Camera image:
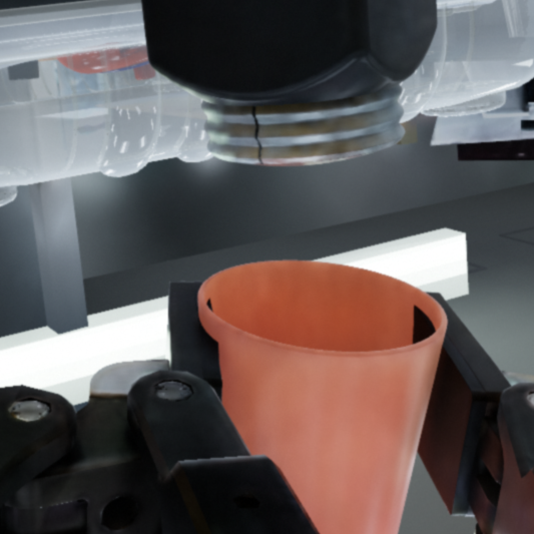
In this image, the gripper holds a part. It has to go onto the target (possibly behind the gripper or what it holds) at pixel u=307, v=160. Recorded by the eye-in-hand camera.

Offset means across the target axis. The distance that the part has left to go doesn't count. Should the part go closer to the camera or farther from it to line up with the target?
Closer
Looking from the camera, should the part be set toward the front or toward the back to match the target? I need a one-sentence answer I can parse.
It should be set toward the front.
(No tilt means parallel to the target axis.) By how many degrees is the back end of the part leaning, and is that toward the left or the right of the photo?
9°, toward the left.
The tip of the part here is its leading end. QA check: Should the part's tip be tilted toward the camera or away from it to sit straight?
The tip should be tilted 2° away from the camera.
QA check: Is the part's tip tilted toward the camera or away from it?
The tip is tilted 2° toward the camera.
